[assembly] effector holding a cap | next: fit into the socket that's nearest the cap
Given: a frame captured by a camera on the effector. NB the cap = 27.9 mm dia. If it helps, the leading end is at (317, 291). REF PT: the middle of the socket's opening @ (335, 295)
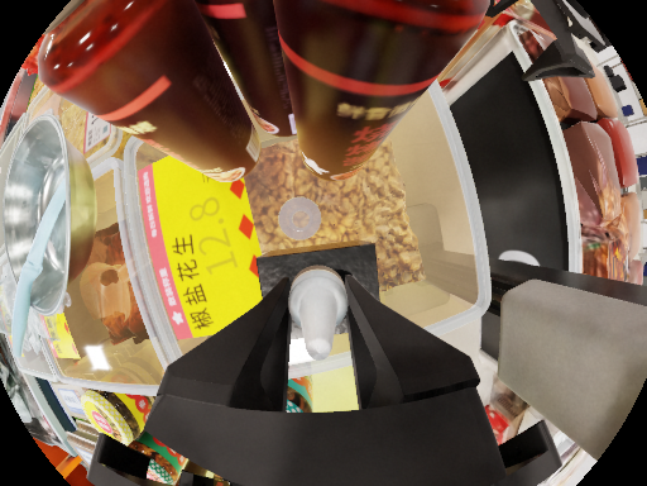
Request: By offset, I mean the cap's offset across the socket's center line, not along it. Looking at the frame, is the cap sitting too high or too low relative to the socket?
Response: Too high

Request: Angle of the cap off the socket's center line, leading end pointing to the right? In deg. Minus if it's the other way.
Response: 0

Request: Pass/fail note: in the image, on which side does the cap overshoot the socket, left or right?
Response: Left

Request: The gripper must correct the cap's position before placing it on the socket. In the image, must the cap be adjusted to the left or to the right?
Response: To the right

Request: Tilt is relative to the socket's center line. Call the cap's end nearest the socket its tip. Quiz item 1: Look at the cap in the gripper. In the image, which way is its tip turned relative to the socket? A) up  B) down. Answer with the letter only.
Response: A

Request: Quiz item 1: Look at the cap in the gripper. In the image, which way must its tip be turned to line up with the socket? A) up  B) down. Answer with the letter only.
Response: B

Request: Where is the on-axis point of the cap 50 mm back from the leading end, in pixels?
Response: (319, 339)

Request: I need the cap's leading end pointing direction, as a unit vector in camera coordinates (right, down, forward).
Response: [-0.03, -0.12, 0.99]

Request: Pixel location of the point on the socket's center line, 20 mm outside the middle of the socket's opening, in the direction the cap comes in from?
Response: (339, 307)

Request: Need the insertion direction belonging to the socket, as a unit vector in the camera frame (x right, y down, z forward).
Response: [-0.04, -0.05, 1.00]

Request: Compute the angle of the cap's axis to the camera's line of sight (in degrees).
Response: 18°

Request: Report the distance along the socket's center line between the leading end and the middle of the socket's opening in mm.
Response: 3.2 mm

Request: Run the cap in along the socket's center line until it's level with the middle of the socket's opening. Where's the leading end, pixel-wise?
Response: (317, 289)

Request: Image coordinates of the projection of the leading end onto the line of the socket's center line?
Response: (335, 297)
